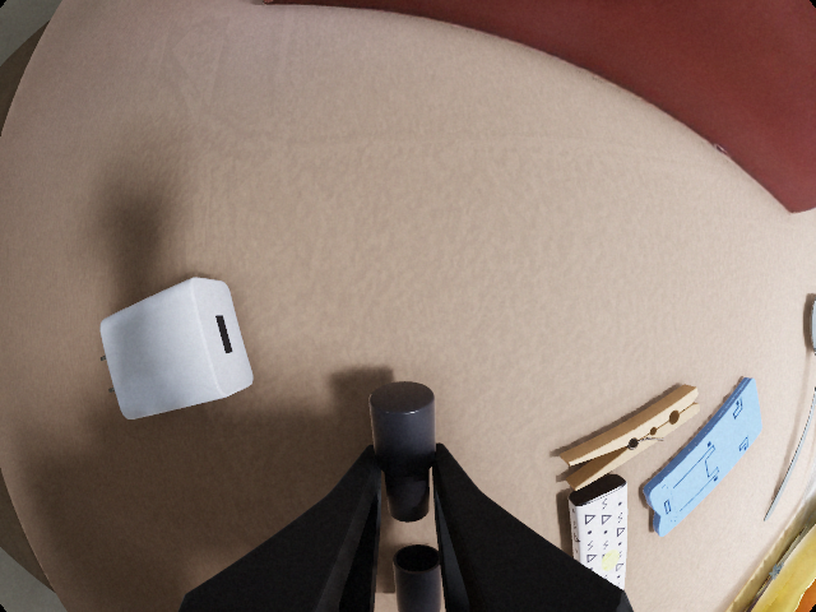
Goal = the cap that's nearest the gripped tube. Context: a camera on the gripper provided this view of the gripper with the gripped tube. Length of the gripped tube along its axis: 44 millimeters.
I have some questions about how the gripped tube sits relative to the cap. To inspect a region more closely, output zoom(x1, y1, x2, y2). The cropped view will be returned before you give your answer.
zoom(270, 320, 540, 590)
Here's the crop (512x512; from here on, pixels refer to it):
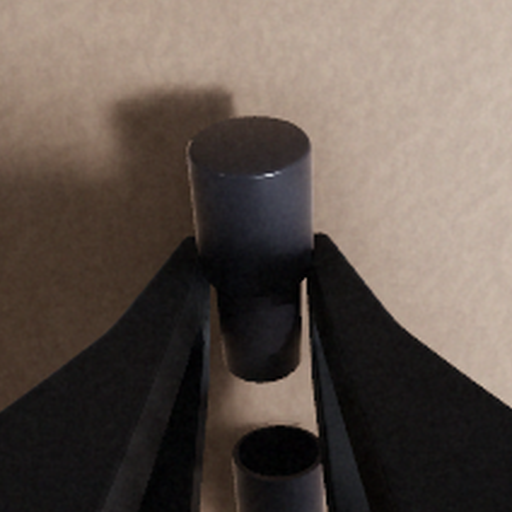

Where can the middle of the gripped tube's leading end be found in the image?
(262, 354)

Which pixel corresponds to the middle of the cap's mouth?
(278, 451)

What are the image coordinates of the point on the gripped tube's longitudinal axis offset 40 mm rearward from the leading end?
(250, 164)

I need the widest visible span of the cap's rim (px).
82 px

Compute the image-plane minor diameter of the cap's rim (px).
49 px

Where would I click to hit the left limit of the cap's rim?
(237, 452)

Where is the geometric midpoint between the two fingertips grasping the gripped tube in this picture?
(257, 262)

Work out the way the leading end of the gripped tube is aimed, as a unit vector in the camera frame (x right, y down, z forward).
[0.04, 0.97, 0.24]

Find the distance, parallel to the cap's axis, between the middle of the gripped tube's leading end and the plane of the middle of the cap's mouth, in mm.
24.9 mm

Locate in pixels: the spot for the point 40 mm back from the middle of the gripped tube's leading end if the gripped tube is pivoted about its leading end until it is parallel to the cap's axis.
(252, 138)

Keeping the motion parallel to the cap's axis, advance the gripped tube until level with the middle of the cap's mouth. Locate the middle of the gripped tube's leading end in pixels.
(267, 456)

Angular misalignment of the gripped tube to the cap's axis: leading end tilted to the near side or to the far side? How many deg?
Far side, 14°

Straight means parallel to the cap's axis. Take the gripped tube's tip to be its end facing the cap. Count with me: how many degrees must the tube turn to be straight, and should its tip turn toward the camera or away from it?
14 degrees, toward the camera.

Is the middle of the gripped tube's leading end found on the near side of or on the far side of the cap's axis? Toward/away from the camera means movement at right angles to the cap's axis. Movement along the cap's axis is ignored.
Near side

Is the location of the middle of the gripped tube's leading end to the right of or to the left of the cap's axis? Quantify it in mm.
Left, 2.1 mm
